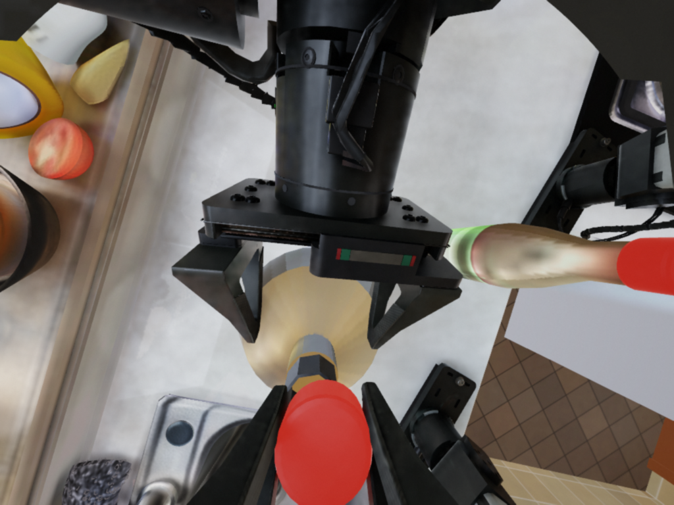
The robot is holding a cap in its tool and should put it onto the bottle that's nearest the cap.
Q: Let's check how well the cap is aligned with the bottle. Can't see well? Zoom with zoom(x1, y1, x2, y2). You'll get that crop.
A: zoom(250, 335, 420, 505)
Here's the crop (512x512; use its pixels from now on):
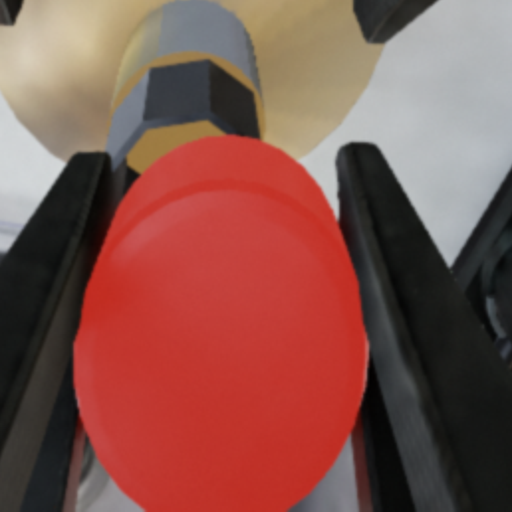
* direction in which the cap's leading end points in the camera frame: [-0.04, 0.24, 0.97]
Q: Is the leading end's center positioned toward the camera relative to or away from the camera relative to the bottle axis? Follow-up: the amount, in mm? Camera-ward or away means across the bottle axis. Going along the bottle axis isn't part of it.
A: away, 0.4 mm
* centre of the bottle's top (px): (185, 194)
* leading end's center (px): (224, 261)
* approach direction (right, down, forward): [-0.10, -0.04, 0.99]
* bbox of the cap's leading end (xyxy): [105, 132, 340, 401]
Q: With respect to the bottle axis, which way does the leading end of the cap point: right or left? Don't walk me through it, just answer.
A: right
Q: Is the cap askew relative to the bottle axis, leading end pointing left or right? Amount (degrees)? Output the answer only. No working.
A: right, 2.6 deg
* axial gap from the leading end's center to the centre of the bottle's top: 12.9 mm
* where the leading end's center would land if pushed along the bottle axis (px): (220, 194)
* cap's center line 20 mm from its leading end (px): (222, 356)
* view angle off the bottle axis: 35.6 deg
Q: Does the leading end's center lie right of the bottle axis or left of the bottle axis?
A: right
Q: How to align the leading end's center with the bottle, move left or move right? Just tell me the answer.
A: left
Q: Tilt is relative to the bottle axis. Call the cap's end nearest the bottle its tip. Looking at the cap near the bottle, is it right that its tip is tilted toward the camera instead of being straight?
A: No
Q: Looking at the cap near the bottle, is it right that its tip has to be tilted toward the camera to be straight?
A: Yes
